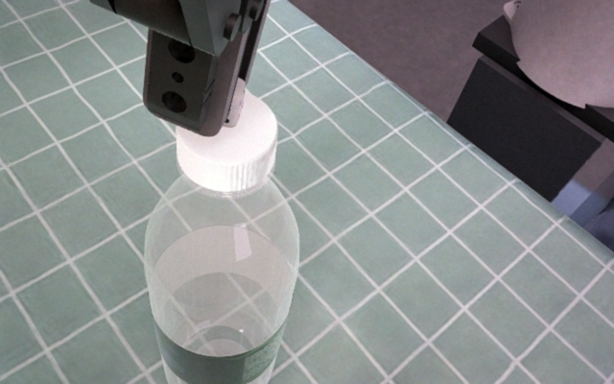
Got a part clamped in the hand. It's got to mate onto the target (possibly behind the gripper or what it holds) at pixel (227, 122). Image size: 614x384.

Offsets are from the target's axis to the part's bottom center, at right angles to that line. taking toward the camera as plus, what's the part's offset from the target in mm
+0.6 mm
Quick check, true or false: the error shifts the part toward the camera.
True
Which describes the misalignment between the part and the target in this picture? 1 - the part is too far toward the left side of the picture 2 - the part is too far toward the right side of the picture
1
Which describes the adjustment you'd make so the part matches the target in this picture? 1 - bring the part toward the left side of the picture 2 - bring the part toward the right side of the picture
2
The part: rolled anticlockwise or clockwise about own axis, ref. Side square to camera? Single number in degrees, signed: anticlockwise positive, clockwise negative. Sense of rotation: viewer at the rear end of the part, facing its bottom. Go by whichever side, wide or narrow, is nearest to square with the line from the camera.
-10
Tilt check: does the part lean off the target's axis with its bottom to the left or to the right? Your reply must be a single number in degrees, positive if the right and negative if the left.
-3
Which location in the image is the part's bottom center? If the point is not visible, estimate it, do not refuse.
[220, 114]
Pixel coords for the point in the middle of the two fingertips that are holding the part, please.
[199, 80]
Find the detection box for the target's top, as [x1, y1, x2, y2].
[176, 86, 277, 162]
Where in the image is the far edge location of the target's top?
[228, 86]
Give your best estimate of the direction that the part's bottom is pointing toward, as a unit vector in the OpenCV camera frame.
[-0.18, 0.65, 0.74]
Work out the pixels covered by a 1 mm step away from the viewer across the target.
2.5
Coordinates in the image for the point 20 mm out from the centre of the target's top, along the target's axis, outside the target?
[229, 72]
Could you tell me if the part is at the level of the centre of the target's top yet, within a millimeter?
No
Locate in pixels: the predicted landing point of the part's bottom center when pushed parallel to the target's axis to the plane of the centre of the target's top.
[220, 124]
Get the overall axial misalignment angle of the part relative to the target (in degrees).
6
